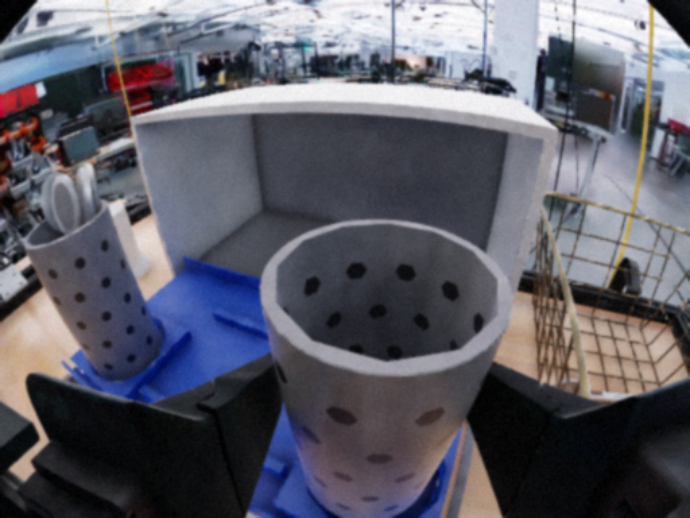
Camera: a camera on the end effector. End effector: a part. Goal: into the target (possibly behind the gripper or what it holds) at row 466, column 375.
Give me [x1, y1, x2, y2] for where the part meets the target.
[180, 88, 610, 518]
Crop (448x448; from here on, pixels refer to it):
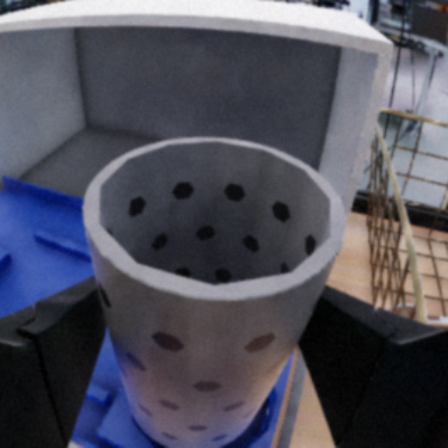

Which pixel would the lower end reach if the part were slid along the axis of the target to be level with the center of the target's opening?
(193, 393)

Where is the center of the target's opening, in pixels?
(203, 394)

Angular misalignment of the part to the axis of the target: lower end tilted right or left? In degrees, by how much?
0 degrees

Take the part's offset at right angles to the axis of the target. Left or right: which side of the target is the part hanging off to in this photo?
left

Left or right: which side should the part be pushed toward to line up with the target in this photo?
right

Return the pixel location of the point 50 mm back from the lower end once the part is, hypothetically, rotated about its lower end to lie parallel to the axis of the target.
(199, 340)

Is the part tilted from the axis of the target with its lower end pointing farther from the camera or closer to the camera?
closer

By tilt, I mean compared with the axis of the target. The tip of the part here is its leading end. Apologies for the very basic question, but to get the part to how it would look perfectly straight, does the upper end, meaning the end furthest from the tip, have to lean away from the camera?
No

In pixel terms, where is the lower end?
(194, 392)

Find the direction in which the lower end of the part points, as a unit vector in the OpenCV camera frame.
[0.00, 0.85, 0.53]
